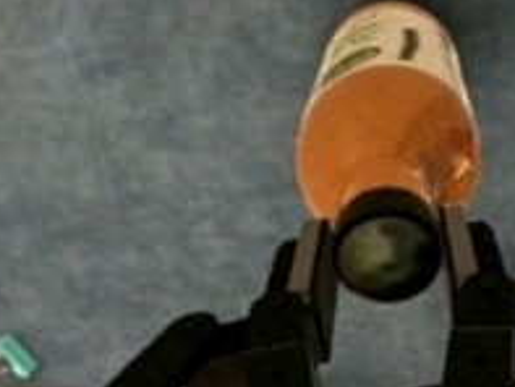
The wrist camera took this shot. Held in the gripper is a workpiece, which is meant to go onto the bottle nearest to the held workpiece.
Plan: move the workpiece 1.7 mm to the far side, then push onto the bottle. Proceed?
Yes. It's already straight, so go ahead.
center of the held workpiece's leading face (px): (386, 232)
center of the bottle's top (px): (385, 224)
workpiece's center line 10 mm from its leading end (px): (386, 251)
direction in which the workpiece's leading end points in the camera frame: [0.03, -0.43, 0.90]
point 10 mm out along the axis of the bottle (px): (385, 241)
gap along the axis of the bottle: 8.1 mm
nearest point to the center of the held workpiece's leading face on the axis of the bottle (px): (385, 237)
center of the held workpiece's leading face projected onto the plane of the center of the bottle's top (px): (387, 219)
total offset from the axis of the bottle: 1.7 mm
